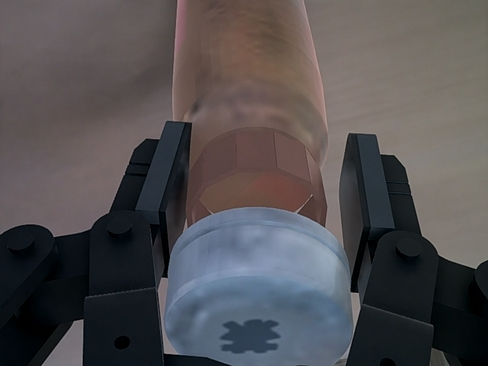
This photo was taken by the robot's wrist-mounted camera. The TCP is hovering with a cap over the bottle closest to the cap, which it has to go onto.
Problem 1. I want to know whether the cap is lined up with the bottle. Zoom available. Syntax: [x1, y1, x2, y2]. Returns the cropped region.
[80, 50, 370, 340]
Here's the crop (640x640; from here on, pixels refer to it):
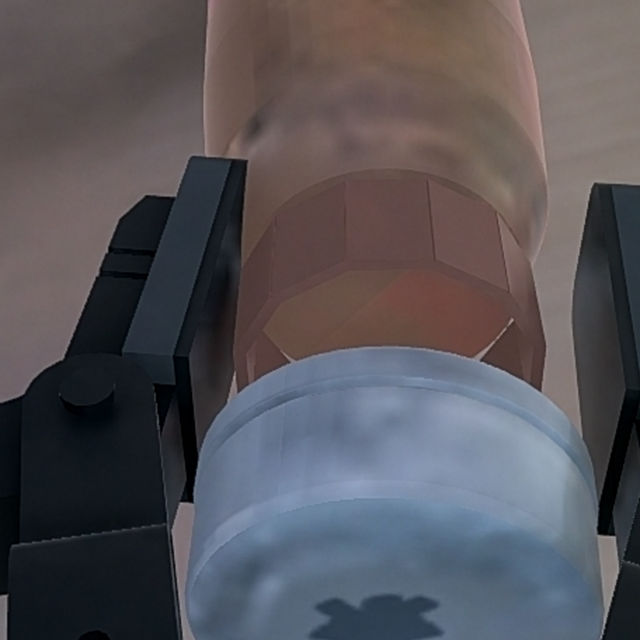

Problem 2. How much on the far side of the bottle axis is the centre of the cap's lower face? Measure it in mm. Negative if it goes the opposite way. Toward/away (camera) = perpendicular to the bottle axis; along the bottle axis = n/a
2

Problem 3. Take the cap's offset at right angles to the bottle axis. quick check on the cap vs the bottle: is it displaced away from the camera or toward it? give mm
away from the camera, 2 mm

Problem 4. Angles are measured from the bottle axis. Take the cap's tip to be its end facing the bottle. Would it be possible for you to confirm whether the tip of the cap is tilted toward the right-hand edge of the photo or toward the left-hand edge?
It is tilted toward the right-hand edge.

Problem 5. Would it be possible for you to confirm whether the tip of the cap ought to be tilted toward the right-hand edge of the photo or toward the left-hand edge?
It ought to be tilted toward the left-hand edge.

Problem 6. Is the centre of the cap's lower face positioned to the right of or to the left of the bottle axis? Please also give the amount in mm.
0 mm

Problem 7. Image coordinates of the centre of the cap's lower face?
(394, 488)

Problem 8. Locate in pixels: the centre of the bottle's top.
(389, 379)

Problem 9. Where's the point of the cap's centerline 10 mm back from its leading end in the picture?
(391, 567)

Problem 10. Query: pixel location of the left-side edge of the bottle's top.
(231, 384)

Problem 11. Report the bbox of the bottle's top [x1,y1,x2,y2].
[231, 259, 545, 482]

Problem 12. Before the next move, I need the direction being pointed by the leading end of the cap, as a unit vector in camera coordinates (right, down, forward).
[0.06, -0.65, 0.76]

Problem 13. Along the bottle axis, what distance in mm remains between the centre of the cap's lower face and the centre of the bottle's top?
14 mm

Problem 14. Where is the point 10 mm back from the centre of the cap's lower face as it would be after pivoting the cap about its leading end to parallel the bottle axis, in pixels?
(397, 567)

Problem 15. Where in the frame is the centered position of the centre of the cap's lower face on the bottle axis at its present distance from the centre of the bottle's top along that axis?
(392, 473)
